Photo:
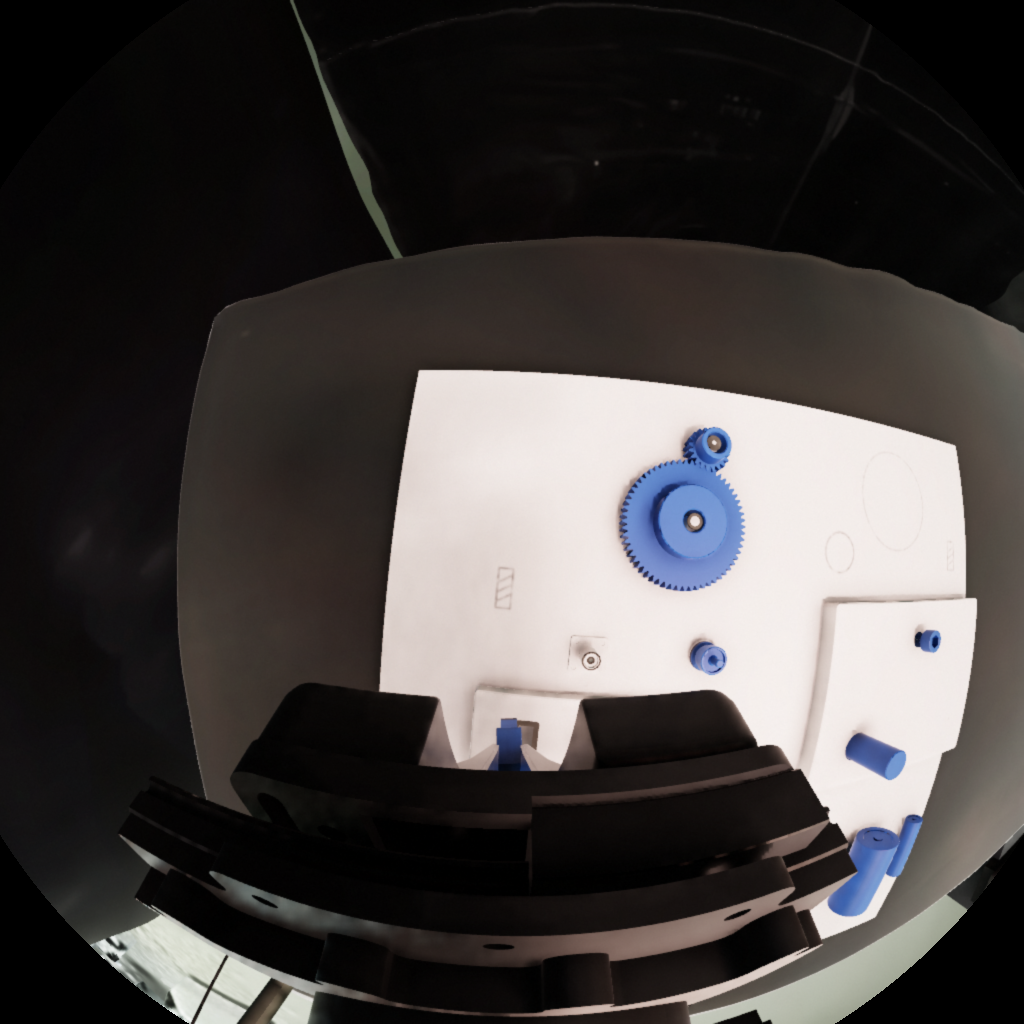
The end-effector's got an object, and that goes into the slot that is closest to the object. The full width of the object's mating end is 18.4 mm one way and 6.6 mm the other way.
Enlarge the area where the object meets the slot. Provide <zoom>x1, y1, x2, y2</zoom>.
<zoom>420, 630, 570, 780</zoom>
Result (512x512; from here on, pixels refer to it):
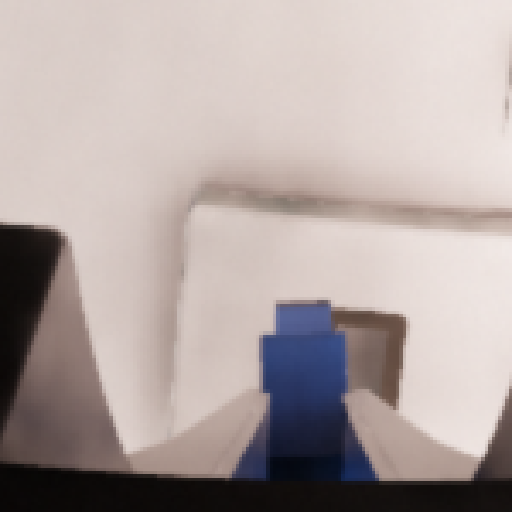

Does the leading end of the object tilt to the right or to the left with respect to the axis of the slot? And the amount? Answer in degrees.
7° left

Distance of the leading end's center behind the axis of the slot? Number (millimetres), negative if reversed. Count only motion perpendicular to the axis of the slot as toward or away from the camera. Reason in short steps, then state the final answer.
Leading end at [305, 363], slot at [354, 390]
Gap along the axis ≈ 21.0 mm
Pushed straight in, it lands at [320, 309]
Its miss has a component of 73.6 px toward the viewer
Scale that way ≈ 6.59 px/mm
Offset = 73.6 / 6.59 = 11.2 mm
So: -11.2

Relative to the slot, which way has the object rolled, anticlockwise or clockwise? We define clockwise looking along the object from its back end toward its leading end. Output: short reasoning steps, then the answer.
Across its leading end, its midline runs from [278, 364] to [332, 362]
Matched to the slot, that would run from [278, 361] to [332, 365]
So it's rolled about 7° anticlockwise
So: anticlockwise

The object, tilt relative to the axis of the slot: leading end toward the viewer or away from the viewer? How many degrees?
11° toward

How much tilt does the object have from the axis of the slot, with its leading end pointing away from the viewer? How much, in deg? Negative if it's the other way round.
-11
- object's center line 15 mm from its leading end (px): [305, 433]
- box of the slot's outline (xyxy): [320, 324, 388, 454]
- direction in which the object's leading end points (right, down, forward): [-0.01, -0.04, 1.00]
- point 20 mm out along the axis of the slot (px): [344, 449]
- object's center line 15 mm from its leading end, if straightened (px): [293, 410]
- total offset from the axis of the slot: 13.1 mm
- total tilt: 13°
